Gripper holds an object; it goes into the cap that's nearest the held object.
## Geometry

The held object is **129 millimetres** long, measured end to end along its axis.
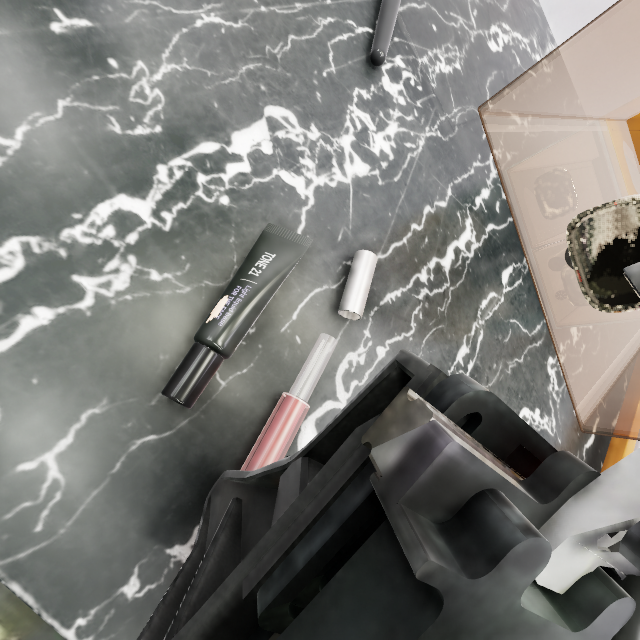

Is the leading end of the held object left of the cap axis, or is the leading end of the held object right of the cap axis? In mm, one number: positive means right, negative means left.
-7.4
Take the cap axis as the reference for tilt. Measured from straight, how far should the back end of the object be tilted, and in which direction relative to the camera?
6°, away from the camera
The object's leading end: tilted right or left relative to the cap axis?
Right
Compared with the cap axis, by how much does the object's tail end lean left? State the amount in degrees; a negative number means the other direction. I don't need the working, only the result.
10
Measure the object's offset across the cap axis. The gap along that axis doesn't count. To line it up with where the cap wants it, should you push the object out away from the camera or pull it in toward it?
Push out
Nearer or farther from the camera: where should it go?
farther
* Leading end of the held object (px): (328, 338)
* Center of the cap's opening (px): (349, 315)
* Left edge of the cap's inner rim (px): (339, 312)
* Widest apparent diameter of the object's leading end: 19 px
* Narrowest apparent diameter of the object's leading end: 7 px
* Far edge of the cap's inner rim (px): (348, 318)
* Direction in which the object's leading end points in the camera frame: [0.45, -0.80, 0.40]
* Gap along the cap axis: 17.4 mm
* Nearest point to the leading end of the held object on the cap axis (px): (341, 343)
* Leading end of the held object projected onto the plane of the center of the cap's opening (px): (337, 310)
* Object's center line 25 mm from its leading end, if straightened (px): (315, 383)
